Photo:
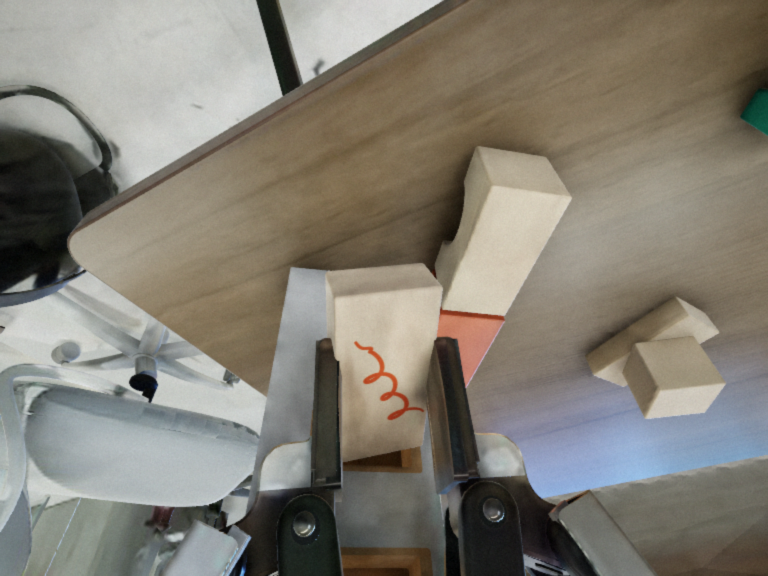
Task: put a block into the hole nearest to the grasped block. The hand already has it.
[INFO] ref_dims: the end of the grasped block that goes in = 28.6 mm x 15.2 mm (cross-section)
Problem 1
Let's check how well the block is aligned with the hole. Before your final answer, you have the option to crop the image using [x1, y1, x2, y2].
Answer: [230, 240, 520, 530]
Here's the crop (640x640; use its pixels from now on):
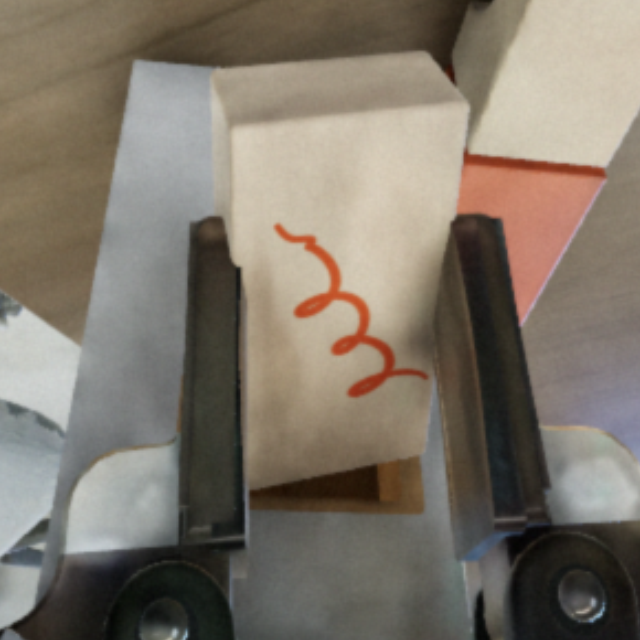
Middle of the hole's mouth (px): (299, 440)
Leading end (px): (321, 434)
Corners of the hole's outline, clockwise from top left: (202, 383), (393, 392), (402, 501), (194, 494)
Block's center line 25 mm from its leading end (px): (327, 309)
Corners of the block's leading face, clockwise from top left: (220, 414), (394, 381), (427, 456), (237, 495)
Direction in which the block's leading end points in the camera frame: [-0.04, 0.87, 0.49]
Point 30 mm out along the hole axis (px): (330, 338)
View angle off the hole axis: 26°
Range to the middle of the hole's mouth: 15.1 cm
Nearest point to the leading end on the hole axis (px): (302, 429)
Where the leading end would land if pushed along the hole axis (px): (318, 445)
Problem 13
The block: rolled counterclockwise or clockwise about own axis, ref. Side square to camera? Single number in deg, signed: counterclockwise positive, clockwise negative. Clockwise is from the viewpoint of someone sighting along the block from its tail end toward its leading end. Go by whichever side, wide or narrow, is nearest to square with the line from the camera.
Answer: +17
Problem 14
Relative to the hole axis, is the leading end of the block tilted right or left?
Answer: Right
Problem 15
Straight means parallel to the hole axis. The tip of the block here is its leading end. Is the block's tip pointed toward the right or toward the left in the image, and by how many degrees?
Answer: Toward the right, 11°
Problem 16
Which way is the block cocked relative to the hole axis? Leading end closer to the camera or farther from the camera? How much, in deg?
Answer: 13° closer
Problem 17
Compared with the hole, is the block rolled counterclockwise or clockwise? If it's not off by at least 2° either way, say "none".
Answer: Counterclockwise
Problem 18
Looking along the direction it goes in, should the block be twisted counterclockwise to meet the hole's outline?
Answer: No.
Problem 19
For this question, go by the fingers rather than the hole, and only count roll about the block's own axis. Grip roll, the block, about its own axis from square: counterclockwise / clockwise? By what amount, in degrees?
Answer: 11° counterclockwise
